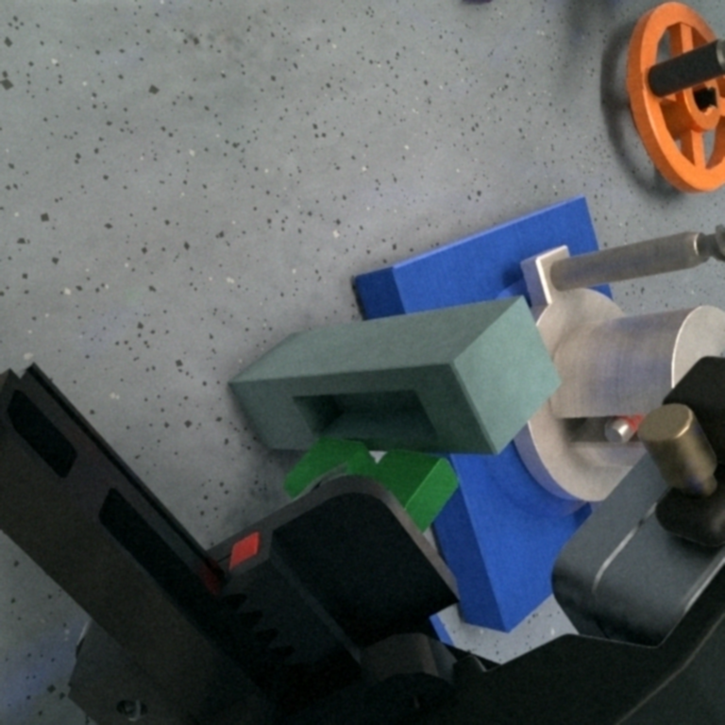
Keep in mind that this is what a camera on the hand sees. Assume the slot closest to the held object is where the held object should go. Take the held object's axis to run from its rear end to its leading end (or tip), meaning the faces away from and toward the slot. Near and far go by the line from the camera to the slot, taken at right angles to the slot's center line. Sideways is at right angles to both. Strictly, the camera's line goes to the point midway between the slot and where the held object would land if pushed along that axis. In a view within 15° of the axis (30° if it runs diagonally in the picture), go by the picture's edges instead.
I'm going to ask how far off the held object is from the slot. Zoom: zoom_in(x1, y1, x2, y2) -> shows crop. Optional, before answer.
zoom_in(230, 230, 600, 600)
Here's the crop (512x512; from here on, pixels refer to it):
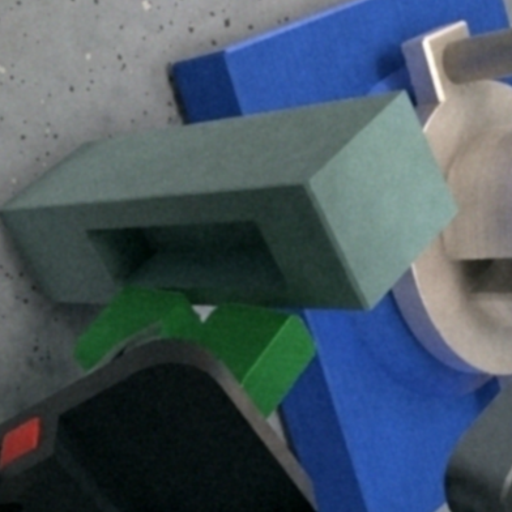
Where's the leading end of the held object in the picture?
[217, 312]
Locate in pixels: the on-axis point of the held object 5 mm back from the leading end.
[202, 331]
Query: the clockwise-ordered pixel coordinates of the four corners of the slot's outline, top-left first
[84, 229], [254, 219], [289, 288], [116, 286]
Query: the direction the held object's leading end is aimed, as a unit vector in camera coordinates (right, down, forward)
[0.59, -0.66, 0.47]
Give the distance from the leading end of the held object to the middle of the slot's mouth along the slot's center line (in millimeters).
2.4
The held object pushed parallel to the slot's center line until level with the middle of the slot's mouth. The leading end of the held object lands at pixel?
[225, 304]
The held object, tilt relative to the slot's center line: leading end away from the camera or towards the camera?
Towards
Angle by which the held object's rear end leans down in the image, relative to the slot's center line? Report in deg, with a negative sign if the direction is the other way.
6
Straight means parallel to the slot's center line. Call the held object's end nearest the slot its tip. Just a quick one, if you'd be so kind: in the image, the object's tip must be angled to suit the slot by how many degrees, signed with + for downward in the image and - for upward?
+6°
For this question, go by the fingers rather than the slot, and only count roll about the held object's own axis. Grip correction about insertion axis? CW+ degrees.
-6°
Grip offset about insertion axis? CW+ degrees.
+6°
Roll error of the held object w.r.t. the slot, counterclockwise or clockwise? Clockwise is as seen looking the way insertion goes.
Clockwise
